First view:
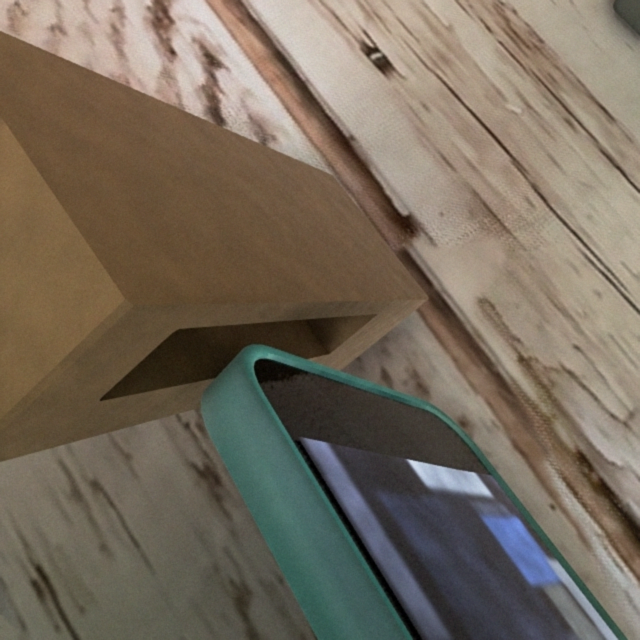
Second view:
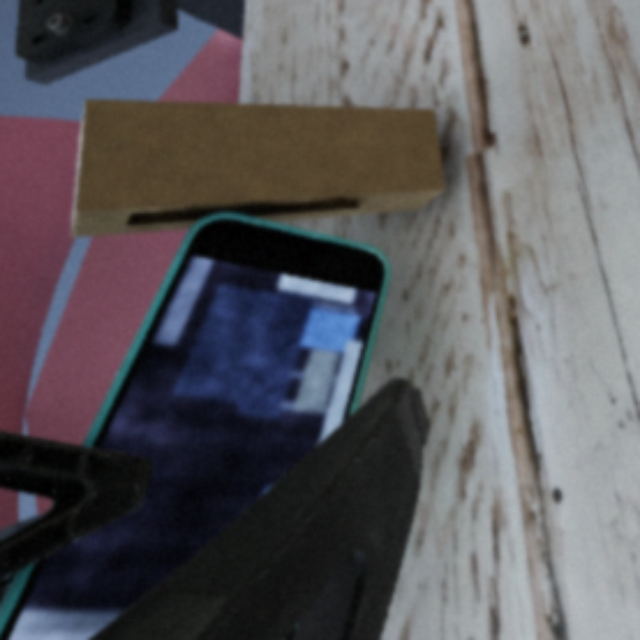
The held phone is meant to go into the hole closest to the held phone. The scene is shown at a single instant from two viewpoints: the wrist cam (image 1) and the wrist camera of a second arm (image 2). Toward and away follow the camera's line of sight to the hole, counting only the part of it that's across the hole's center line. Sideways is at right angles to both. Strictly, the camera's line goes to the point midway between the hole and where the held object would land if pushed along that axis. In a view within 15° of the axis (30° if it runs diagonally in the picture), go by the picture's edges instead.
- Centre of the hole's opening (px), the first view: (276, 346)
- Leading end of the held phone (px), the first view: (338, 392)
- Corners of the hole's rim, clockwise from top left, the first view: (95, 403), (176, 329), (378, 313), (328, 354)
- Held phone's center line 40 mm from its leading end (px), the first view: (462, 575)
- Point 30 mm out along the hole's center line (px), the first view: (381, 491)
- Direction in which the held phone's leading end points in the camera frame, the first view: [-0.48, -0.68, 0.56]
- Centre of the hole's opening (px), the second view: (259, 210)
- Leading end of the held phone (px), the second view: (303, 233)
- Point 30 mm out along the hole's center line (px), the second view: (261, 284)
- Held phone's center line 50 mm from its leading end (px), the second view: (258, 356)
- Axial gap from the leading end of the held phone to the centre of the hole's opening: 11.0 mm
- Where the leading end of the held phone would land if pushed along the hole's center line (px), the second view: (302, 208)
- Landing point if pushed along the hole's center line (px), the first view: (304, 346)
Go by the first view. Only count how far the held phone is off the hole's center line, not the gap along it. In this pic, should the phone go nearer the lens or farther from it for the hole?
Nearer
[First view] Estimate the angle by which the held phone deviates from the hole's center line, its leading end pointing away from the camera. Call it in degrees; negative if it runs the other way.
+22
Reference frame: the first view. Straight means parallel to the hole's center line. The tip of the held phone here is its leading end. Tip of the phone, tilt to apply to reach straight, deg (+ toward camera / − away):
22°
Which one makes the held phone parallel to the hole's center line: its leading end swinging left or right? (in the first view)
Left
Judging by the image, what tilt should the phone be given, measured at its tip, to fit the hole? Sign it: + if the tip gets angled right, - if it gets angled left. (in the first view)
-2°
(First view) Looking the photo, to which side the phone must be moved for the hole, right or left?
Left
